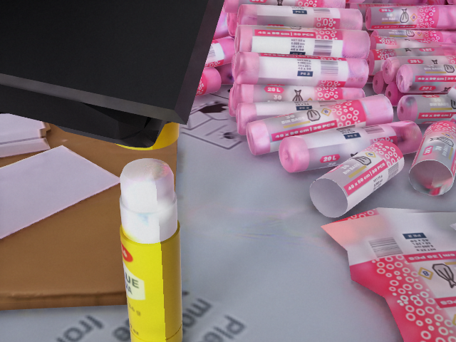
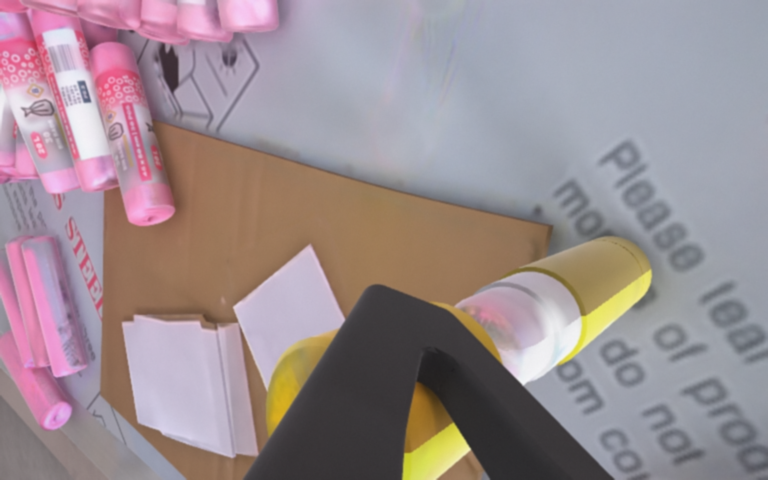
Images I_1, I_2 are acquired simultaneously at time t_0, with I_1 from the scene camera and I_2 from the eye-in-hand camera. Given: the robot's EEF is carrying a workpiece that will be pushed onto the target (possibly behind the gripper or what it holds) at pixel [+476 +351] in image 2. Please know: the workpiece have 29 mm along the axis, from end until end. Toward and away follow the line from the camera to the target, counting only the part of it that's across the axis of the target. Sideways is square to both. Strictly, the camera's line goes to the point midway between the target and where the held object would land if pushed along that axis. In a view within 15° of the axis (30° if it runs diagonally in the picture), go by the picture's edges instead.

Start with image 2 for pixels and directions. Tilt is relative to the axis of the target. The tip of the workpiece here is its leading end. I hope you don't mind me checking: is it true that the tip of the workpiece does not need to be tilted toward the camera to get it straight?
No
